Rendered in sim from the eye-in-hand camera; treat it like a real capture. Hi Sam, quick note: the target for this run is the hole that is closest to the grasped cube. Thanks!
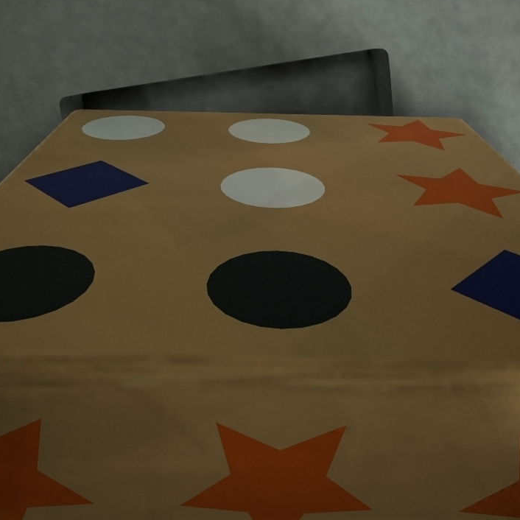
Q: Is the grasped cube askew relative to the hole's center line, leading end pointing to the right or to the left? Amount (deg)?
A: 1 degree right
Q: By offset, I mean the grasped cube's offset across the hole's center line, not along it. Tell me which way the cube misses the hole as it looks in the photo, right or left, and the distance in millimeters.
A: Right, 2.7 millimeters
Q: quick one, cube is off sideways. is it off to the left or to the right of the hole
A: to the right
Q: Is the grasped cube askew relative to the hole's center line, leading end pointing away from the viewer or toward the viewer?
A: toward
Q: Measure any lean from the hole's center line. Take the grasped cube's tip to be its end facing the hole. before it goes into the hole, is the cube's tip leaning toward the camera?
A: yes
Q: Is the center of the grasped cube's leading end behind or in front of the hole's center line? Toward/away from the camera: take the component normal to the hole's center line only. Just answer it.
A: behind
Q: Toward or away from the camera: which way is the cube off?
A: Away from the camera
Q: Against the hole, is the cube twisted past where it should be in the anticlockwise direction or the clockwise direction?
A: clockwise
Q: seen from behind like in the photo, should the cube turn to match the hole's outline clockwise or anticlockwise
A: anticlockwise
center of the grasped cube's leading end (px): (262, 278)
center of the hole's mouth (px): (245, 230)
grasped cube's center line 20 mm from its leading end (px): (263, 354)
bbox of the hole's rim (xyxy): [56, 46, 409, 383]
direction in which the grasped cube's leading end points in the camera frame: [0.01, -0.46, 0.89]
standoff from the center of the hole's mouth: 18.0 mm
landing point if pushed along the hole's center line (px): (259, 244)
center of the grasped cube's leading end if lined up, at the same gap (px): (245, 262)
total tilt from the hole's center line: 9 degrees
